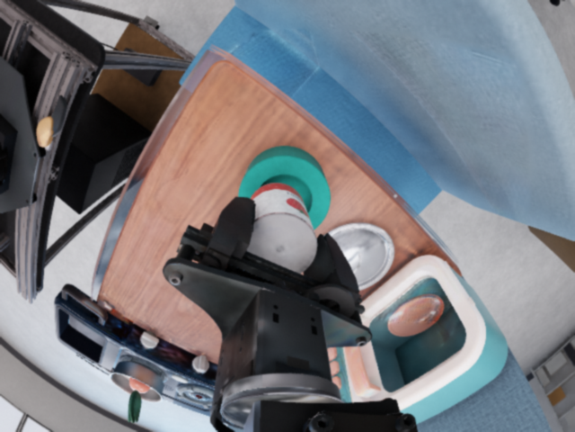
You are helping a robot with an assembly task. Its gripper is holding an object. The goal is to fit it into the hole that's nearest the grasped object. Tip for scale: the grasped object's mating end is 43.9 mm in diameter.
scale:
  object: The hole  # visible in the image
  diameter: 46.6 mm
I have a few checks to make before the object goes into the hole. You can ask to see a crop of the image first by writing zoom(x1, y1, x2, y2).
zoom(220, 120, 360, 260)
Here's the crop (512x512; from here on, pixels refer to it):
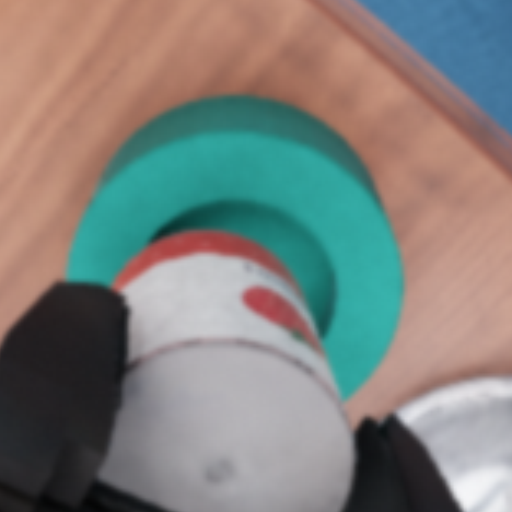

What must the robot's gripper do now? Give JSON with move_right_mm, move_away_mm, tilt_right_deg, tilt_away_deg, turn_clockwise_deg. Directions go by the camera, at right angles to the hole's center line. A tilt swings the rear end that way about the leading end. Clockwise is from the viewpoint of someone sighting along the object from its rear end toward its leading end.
{"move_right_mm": 6.2, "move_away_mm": 0.3, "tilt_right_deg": -4, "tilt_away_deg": 4, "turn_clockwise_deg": 0}
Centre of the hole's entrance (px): (234, 296)
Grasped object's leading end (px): (204, 326)
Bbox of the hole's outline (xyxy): [132, 200, 336, 384]
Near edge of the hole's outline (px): (240, 199)
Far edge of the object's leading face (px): (200, 417)
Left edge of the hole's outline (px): (132, 291)
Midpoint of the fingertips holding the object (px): (220, 411)
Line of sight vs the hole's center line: 25 deg
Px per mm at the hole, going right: 4.4
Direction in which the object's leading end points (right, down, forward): [-0.07, -0.40, 0.91]
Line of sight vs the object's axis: 22 deg
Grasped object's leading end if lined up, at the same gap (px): (233, 329)
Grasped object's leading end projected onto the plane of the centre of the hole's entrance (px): (207, 293)
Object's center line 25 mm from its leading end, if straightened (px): (199, 386)
